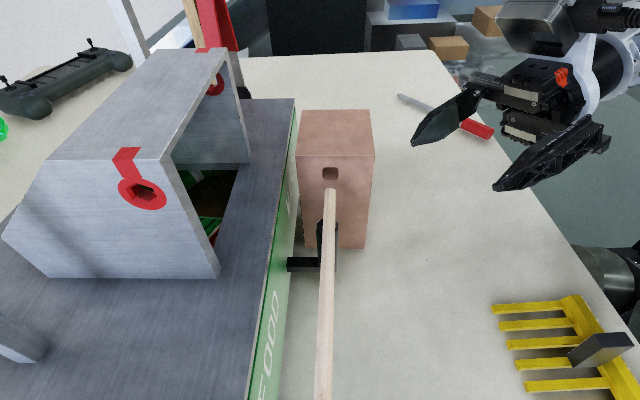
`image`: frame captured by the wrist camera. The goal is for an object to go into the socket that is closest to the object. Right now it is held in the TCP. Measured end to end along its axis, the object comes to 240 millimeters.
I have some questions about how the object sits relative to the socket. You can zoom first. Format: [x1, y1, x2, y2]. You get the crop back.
[270, 150, 370, 250]
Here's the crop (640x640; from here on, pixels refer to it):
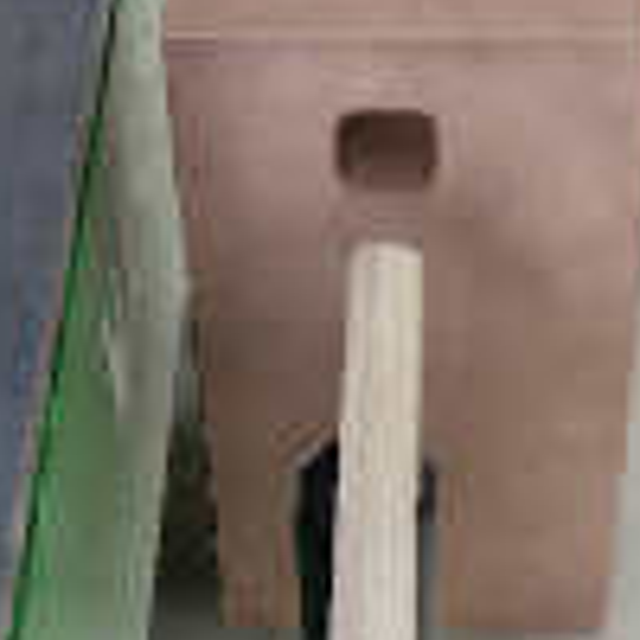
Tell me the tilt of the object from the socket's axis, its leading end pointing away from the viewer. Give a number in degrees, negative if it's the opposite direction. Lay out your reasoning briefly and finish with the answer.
Leading end at (385, 269)
50 mm back along its center line: (373, 603)
If it were straight, that would be at (376, 636)
The difference has a component of 30.9 px toward the viewer
At about 6.32 px/mm, that's 30.9 / 6.32 = 4.9 mm
Its back end leans asin(4.9 / 50) = 6° that way, so its leading end points away from the viewer
=> 6
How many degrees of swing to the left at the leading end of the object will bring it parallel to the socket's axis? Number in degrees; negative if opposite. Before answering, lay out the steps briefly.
Leading end at (385, 269)
50 mm back along its center line: (373, 603)
If it were straight, that would be at (376, 636)
The difference has a component of 3.7 px to the left
At about 10.62 px/mm, that's 3.7 / 10.62 = 0.3 mm
Its back end leans asin(0.3 / 50) = 0° that way
=> 0
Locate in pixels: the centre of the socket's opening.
(386, 151)
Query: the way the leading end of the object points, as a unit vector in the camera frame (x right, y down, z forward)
[0.05, -0.64, 0.77]
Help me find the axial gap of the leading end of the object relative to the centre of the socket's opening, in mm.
18.4
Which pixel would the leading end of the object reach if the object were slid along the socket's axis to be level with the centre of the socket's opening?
(388, 162)
